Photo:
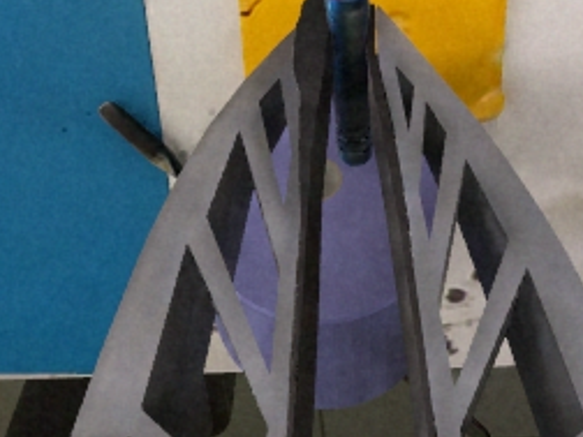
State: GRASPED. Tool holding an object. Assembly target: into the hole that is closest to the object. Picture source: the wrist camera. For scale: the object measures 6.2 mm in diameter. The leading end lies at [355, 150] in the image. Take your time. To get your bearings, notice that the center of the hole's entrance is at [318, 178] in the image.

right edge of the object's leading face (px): [373, 149]
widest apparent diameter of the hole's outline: 40 px
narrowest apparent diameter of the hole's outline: 38 px
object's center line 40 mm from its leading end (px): [347, 9]
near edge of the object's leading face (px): [356, 167]
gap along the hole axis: 15.4 mm
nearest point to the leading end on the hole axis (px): [315, 130]
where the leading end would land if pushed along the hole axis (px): [356, 198]

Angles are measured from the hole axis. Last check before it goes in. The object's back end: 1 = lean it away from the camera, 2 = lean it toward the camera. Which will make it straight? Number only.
1

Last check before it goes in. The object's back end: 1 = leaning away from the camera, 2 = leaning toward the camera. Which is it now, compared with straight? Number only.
2

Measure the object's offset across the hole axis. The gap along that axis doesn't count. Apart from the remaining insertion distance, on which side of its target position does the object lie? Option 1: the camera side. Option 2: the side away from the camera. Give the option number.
1

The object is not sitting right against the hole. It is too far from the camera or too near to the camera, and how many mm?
Too near to the camera, by 4.0 mm.

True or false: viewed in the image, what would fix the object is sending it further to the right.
False

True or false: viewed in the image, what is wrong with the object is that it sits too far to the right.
True
